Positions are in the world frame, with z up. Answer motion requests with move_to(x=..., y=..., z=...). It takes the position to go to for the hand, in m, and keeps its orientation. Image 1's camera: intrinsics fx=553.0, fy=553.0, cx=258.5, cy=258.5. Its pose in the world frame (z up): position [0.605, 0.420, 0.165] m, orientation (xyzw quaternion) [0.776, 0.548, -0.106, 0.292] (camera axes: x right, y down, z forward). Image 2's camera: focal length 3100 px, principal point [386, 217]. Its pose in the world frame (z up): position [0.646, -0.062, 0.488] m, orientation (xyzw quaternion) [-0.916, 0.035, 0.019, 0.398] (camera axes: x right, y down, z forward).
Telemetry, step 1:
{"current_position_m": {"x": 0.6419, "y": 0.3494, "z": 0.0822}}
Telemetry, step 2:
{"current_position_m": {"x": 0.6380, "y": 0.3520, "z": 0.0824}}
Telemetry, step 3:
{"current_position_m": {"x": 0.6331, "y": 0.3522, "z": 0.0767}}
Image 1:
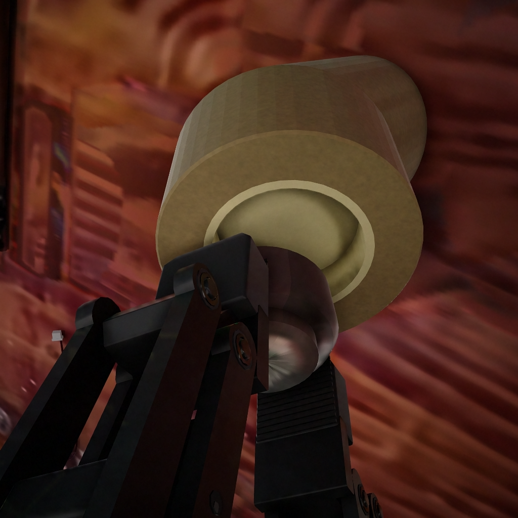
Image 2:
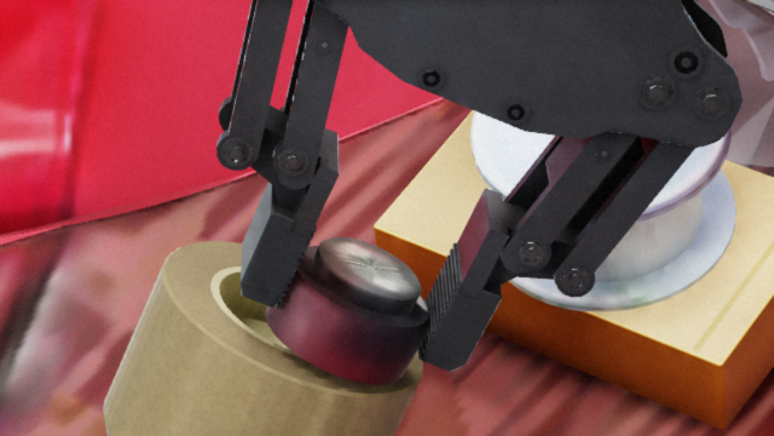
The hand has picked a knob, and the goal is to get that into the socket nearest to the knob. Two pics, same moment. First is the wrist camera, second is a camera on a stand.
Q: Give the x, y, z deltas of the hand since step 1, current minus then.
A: {"x": -0.0088, "y": 0.0028, "z": -0.0055}
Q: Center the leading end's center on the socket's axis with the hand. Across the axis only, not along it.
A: move_to(x=0.6265, y=0.3621, z=0.0768)
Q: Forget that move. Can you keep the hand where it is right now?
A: move_to(x=0.6331, y=0.3522, z=0.0767)
